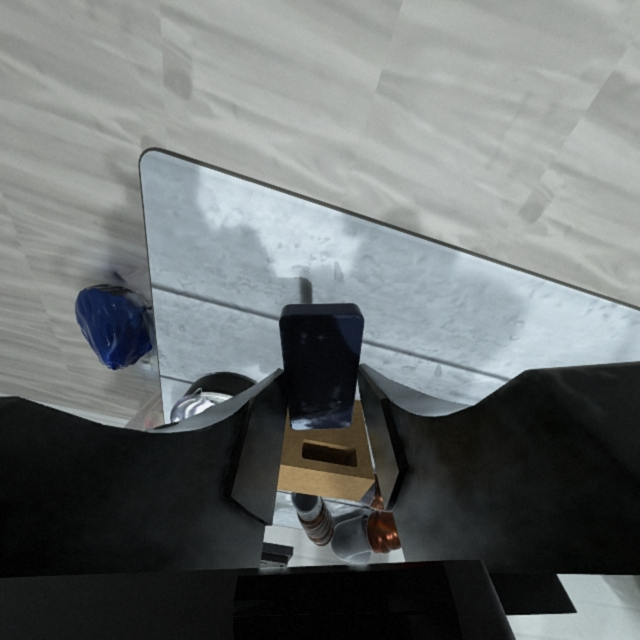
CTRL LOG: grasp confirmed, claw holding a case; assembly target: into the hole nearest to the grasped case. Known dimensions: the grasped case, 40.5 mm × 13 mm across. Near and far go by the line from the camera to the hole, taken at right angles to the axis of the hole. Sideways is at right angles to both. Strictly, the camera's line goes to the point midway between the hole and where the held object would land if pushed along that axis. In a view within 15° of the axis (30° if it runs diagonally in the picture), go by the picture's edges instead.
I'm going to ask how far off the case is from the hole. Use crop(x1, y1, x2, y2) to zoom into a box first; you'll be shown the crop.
crop(200, 250, 450, 500)
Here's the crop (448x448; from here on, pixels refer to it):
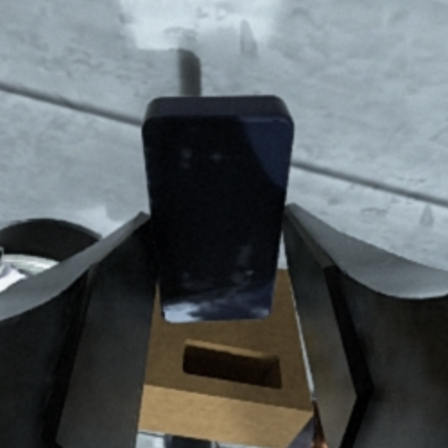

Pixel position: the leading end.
(215, 307)

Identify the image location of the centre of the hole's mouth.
(232, 363)

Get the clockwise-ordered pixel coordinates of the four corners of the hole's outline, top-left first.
(184, 338), (278, 355), (282, 390), (182, 373)

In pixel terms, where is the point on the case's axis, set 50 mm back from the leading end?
(216, 207)

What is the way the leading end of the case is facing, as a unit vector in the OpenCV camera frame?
[0.00, 0.86, 0.51]

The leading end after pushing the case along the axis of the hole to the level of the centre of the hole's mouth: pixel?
(198, 346)

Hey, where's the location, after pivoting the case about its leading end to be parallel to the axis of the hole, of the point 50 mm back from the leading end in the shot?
(258, 211)

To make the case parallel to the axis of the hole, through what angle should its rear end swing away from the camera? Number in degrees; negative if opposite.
+7

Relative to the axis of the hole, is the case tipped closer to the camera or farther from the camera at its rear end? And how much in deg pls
Closer, 7°

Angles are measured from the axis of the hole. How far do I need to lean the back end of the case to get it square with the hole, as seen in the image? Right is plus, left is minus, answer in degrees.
14°

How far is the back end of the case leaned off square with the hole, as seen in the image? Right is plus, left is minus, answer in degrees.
-14°

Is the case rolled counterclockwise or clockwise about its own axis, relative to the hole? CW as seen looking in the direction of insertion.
Counterclockwise

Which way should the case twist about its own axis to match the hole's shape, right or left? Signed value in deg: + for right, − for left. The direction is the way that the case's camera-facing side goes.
-3

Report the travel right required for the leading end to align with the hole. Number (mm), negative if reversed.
+15.3
